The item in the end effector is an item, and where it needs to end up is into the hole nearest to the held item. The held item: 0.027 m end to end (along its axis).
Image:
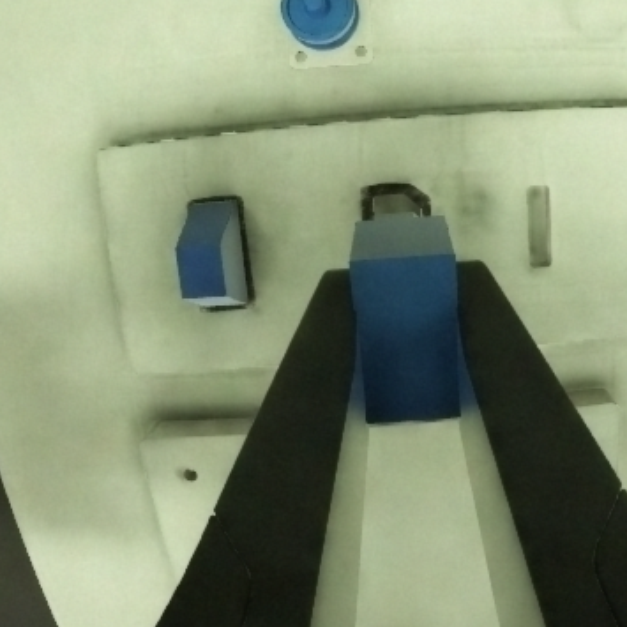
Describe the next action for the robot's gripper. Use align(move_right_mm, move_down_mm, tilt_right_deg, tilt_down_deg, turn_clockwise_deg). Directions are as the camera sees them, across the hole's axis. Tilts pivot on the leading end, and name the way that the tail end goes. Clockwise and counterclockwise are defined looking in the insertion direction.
align(0.3, 2.9, 1, -6, 0)
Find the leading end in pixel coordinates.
[404, 265]
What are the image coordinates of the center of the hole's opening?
[400, 239]
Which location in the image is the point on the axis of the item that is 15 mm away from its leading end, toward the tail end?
[406, 304]
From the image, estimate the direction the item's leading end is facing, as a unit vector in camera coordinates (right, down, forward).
[-0.04, -0.33, 0.94]
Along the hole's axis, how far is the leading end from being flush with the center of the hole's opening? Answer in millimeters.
Unclear from nearly end-on: about 29 to 44 mm. A look from the side would help.
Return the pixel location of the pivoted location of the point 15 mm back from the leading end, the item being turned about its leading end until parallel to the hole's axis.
[407, 292]
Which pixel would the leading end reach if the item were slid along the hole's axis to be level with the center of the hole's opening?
[398, 225]
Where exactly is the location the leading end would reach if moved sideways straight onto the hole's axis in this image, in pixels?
[406, 284]
